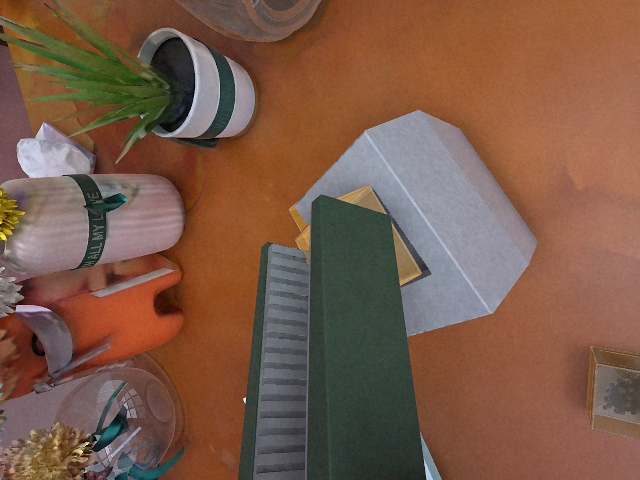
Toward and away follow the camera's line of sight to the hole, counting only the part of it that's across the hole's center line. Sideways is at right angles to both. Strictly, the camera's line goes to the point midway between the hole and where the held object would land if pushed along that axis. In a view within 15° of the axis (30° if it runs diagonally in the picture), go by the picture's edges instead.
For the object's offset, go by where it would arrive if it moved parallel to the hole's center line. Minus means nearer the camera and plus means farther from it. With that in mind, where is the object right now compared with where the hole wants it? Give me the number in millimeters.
-2 mm
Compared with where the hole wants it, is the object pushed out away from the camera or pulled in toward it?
Pulled in
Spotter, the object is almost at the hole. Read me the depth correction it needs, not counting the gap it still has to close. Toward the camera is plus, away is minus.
-2 mm
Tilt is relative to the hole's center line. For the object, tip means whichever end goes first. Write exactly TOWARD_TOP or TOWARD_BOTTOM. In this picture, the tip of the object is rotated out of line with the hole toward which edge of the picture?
TOWARD_BOTTOM
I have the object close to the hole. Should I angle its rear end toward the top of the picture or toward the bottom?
Bottom
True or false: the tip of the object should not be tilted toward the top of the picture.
False
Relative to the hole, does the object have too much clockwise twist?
No.
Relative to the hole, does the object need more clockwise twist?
Yes.
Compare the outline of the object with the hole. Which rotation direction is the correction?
Clockwise
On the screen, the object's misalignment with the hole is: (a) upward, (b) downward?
(a) upward
